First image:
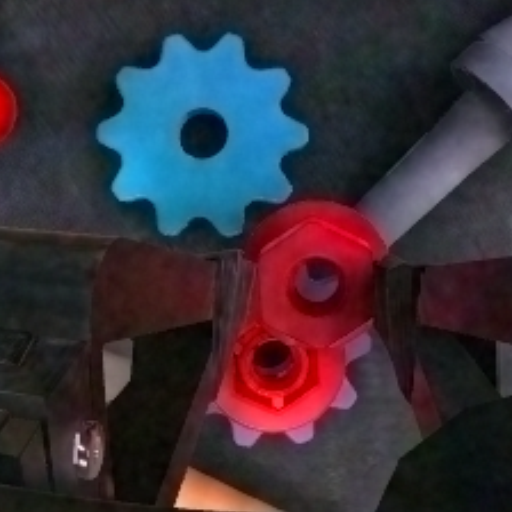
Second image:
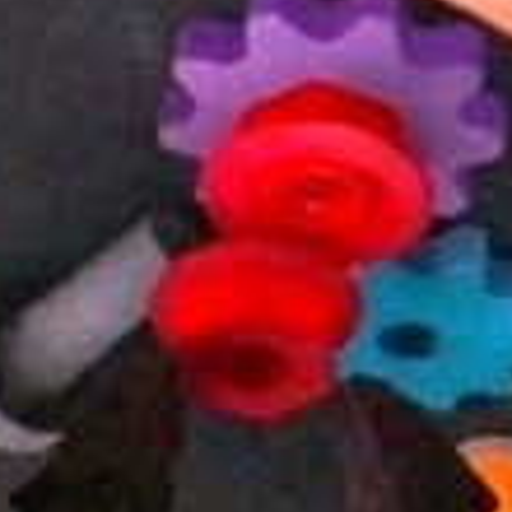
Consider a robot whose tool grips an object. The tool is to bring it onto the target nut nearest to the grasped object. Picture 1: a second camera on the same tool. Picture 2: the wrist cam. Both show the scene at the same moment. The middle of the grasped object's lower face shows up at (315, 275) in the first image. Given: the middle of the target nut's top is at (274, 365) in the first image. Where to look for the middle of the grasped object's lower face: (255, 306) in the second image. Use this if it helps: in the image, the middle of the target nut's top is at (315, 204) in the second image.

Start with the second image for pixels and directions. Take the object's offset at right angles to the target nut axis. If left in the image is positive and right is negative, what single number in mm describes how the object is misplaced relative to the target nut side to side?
+7.3 mm
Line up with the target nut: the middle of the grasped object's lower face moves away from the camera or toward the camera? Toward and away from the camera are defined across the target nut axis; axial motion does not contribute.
Toward
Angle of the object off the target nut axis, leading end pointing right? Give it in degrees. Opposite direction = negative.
-6
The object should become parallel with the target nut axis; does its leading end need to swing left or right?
Right
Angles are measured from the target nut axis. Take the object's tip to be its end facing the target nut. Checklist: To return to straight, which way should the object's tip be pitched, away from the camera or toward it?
The tip should be pitched 6° toward the camera.
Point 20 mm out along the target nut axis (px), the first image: (280, 387)
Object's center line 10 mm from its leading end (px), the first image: (316, 284)
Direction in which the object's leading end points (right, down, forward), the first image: [0.04, -0.10, 0.99]
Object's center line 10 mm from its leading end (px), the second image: (255, 356)
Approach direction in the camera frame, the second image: [0.12, -0.82, 0.57]
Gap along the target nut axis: 4.5 mm
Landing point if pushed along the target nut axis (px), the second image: (258, 283)
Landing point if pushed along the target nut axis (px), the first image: (313, 274)
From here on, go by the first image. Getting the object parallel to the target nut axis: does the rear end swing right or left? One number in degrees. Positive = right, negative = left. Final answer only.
6
